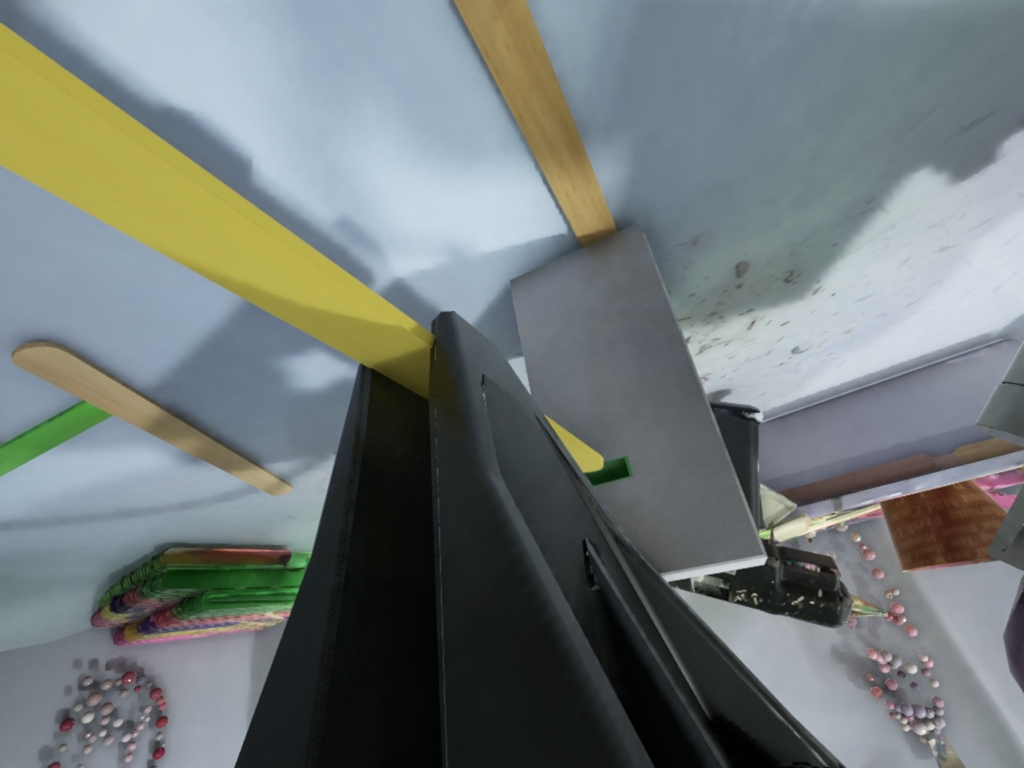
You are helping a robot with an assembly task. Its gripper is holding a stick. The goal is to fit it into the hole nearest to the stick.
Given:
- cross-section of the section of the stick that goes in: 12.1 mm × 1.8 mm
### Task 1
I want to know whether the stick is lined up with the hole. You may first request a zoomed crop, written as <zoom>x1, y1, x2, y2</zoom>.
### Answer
<zoom>550, 420, 660, 530</zoom>
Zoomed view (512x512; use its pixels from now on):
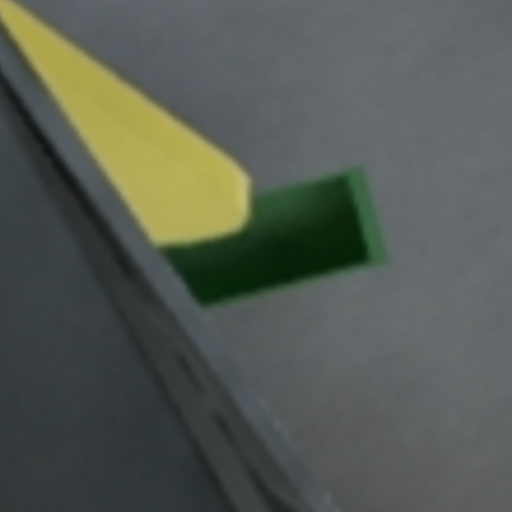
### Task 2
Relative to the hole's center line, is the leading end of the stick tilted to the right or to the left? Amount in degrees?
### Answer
right, 9.6°
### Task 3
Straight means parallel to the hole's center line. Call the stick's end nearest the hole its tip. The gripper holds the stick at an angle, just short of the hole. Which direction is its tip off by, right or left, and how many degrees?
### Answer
Right, 9.6 degrees
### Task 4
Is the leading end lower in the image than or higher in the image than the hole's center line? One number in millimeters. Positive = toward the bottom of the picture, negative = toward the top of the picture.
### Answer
-0.1
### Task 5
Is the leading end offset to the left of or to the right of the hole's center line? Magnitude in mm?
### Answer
left, 0.1 mm
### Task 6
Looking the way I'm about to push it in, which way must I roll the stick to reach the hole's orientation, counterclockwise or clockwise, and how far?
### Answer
Counterclockwise, 12.3°.
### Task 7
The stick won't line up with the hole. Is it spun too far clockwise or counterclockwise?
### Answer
It's spun 12.3° too far clockwise.
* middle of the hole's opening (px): (218, 255)
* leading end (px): (172, 224)
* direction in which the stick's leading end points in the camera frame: [0.58, 0.42, 0.70]
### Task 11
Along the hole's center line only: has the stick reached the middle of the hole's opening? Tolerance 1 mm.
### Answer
no
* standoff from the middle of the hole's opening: 7.6 mm
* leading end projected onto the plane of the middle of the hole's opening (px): (216, 254)
